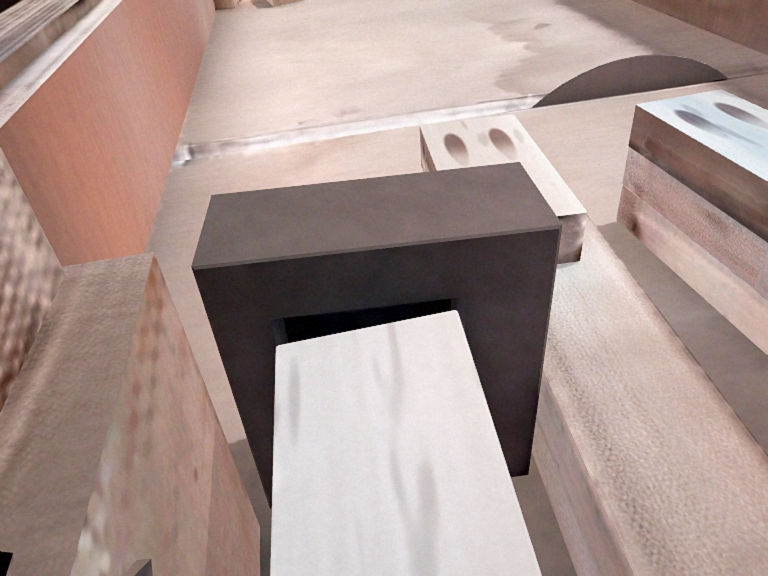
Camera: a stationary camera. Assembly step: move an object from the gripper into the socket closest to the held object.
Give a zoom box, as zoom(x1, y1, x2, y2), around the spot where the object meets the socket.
zoom(110, 136, 550, 576)
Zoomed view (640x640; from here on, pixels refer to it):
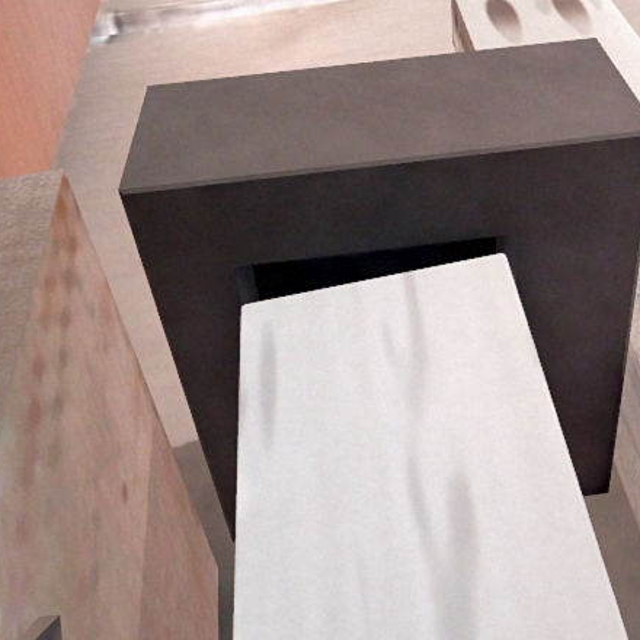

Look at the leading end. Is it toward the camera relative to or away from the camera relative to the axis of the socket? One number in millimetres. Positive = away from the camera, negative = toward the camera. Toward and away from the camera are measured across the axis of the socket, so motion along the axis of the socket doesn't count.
-0.1

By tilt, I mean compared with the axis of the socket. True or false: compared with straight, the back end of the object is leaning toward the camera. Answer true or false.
false

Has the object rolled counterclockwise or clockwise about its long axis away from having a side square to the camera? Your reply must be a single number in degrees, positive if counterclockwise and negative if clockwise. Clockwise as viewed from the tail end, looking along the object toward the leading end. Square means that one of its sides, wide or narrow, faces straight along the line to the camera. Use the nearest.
+4

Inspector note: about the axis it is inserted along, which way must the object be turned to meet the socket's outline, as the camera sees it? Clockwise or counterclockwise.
clockwise
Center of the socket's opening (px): (381, 303)
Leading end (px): (382, 318)
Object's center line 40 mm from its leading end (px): (415, 542)
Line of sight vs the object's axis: 48°
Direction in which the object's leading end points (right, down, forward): [-0.12, -0.65, 0.75]
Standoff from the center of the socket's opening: 3.9 mm
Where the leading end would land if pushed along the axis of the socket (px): (380, 303)
